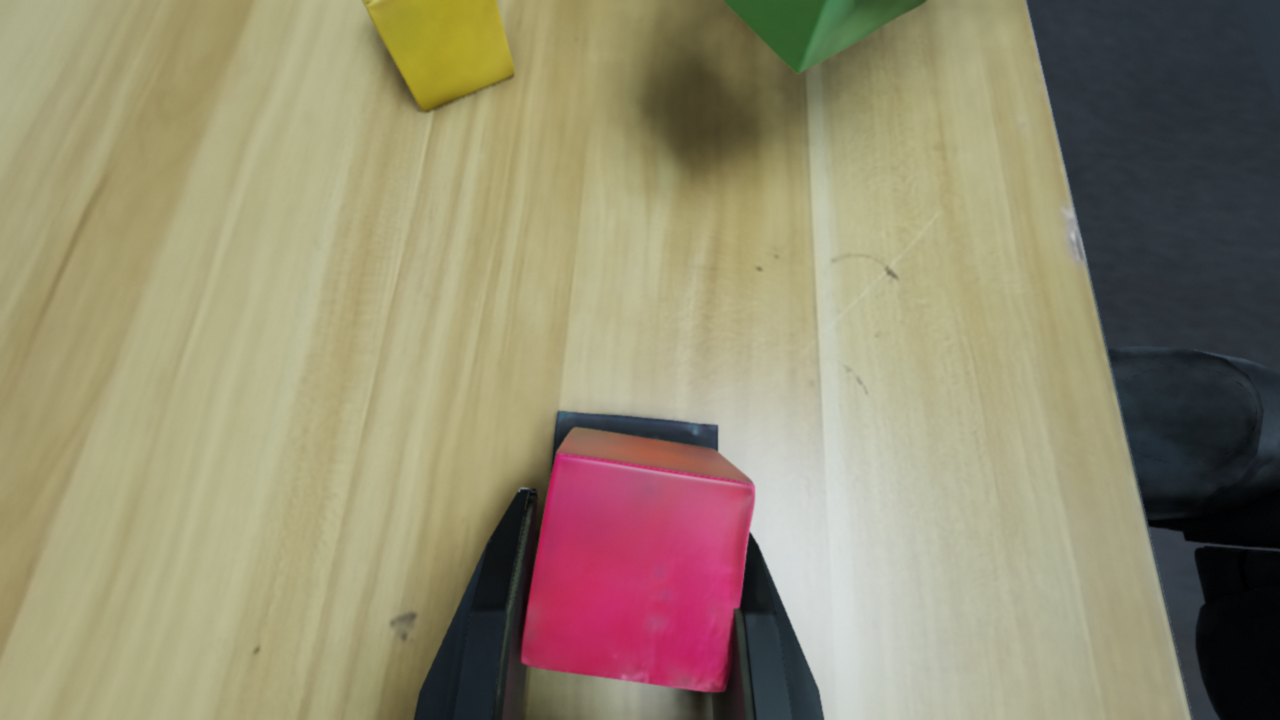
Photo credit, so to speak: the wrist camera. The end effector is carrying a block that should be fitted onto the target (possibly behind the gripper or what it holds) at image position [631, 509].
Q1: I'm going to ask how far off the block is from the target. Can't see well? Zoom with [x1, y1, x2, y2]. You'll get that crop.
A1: [450, 350, 820, 720]
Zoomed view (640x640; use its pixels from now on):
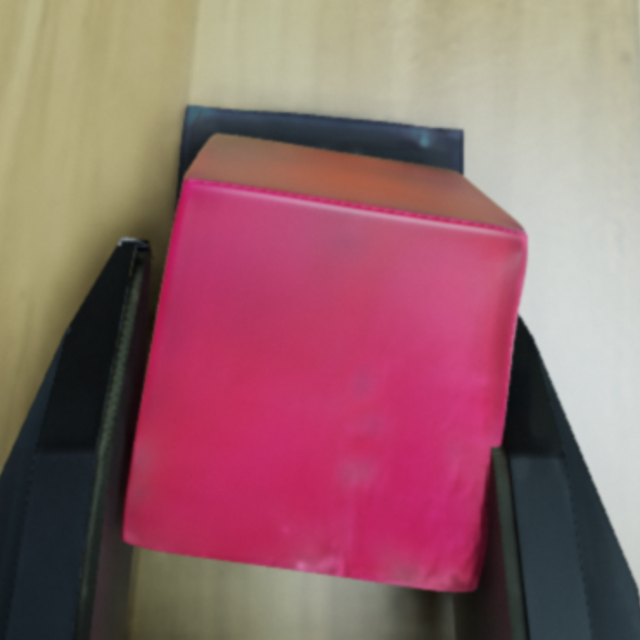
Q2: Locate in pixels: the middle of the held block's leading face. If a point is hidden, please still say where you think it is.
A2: (317, 277)
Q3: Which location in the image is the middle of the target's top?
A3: (314, 276)
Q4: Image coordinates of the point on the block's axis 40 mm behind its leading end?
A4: (334, 384)
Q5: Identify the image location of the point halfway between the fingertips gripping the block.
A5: (319, 247)
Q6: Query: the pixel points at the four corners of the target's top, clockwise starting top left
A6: (182, 103), (465, 120), (462, 470), (144, 452)
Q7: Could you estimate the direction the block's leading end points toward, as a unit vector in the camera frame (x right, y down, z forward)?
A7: [-0.06, 0.04, 1.00]
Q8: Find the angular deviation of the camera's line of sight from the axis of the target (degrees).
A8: 1°
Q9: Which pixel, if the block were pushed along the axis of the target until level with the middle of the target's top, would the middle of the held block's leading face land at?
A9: (317, 276)
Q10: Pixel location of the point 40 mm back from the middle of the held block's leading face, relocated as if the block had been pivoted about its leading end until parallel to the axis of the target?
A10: (319, 287)
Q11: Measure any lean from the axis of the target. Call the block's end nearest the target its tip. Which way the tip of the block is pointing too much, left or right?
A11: It points too much to the left.
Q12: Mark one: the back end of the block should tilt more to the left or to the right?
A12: left
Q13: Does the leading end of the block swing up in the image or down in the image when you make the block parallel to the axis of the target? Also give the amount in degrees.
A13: Down, 14°
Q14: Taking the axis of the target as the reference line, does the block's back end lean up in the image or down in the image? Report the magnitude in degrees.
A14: Down, 14°
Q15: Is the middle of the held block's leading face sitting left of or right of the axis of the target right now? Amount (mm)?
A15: Right, 0.4 mm
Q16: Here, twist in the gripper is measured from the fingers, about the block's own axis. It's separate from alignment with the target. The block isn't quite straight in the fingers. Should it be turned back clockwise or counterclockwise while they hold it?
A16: It should be turned back counterclockwise, 6 degrees.
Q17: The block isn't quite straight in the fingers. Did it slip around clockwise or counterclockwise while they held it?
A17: It slipped around clockwise, 6 degrees.
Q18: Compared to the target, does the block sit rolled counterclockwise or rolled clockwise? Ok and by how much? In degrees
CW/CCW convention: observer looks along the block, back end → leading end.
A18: Clockwise, 6°
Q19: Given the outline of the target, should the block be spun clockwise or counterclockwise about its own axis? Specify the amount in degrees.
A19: Counterclockwise, 6°
